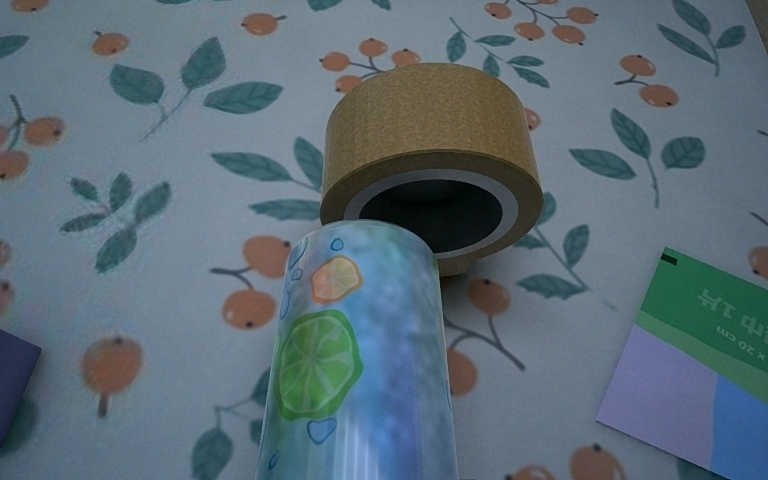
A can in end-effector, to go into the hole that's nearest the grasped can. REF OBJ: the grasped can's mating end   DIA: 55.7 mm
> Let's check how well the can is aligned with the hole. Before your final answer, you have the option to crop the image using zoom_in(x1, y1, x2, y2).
zoom_in(140, 20, 600, 480)
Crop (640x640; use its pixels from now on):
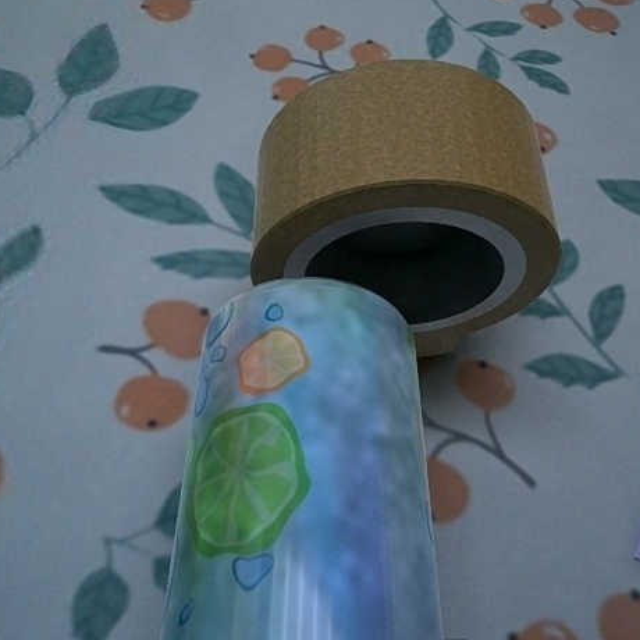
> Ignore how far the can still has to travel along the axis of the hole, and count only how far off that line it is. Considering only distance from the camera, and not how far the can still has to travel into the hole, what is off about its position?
It is too close to the camera
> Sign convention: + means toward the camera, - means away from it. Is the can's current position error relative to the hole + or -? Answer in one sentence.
The error is +.
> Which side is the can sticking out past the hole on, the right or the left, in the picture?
left
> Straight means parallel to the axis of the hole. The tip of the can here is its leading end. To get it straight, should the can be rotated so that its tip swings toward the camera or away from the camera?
Toward the camera
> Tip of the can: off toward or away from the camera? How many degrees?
Away, 8.2°
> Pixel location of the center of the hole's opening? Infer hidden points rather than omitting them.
(403, 280)
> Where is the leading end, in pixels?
(310, 332)
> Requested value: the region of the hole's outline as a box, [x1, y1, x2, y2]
[303, 221, 504, 325]
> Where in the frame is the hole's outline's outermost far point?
(398, 325)
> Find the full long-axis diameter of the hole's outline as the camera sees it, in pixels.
201
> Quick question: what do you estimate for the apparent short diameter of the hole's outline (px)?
102
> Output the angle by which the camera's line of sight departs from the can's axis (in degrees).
55.7
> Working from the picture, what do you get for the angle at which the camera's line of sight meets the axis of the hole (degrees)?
59.3
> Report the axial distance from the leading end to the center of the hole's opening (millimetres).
17.2
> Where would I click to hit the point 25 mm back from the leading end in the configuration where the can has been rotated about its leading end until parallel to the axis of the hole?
(308, 421)
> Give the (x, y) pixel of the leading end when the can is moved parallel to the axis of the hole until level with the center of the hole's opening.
(311, 278)
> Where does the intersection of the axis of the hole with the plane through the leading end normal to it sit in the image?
(406, 334)
